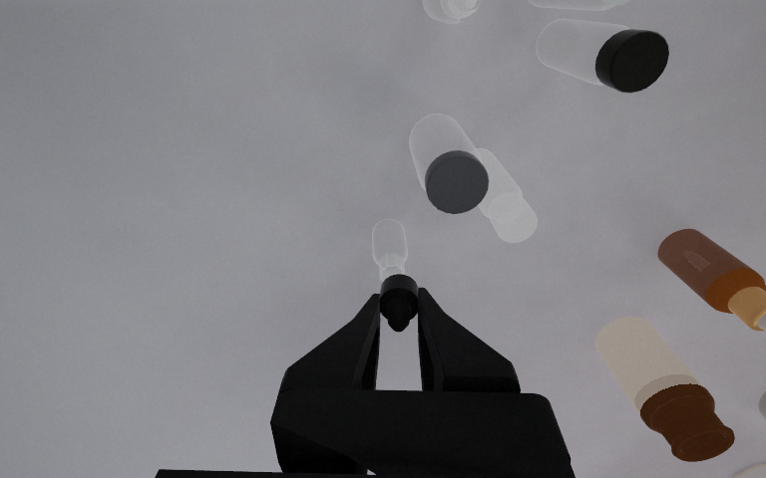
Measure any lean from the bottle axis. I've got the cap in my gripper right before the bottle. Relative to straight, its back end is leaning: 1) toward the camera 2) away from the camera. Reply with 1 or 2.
1
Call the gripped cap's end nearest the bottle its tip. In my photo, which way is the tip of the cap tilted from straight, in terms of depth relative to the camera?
Away from the camera
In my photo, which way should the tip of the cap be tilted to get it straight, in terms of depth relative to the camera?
Toward the camera
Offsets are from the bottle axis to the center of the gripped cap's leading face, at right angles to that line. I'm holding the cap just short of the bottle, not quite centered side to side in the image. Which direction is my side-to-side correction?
Leftward.
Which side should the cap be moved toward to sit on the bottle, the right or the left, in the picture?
left
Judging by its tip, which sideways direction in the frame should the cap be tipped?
Left
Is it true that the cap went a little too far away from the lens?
No
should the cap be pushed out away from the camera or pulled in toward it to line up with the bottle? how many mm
pushed out away from the camera, 2 mm
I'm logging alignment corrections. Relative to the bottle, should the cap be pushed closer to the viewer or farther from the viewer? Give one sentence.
It should be pushed farther from the viewer.
